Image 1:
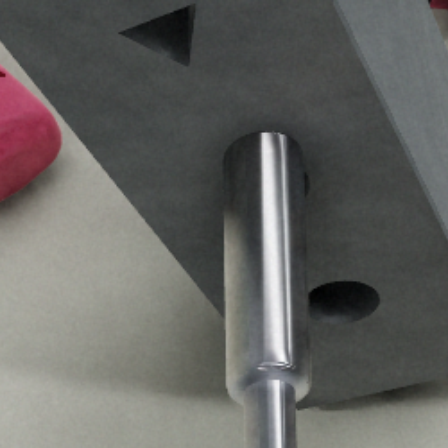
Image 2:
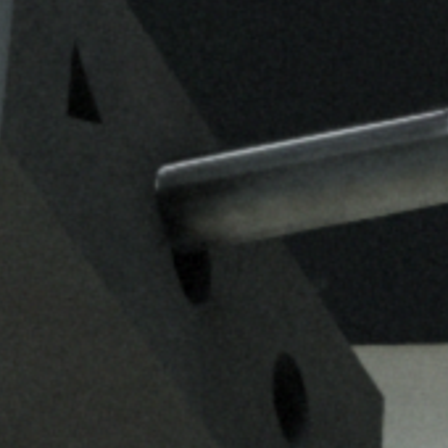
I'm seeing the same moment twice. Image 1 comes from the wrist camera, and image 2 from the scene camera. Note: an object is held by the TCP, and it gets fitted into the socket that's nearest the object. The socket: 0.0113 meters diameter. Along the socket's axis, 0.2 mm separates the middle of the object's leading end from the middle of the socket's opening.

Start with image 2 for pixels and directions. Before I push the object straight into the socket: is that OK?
Not yet. Shift the object 5.3 mm toward the bottom of the picture and 3.6 mm further from the camera. Then guide it straight in.
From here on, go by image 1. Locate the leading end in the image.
(262, 156)
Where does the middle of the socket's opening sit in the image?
(266, 187)
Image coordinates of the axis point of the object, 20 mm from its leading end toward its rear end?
(266, 293)
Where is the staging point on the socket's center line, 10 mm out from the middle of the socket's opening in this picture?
(267, 253)
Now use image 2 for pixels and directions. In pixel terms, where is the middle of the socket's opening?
(190, 254)
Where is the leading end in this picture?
(172, 206)
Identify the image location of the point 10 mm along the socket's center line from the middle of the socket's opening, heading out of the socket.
(279, 238)
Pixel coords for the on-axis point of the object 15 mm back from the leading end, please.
(306, 180)
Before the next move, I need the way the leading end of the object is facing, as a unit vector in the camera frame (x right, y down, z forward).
[-0.94, 0.18, 0.28]
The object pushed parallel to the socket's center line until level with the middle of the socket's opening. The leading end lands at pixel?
(170, 207)
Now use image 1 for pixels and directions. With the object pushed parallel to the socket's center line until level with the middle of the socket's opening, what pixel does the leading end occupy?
(262, 155)
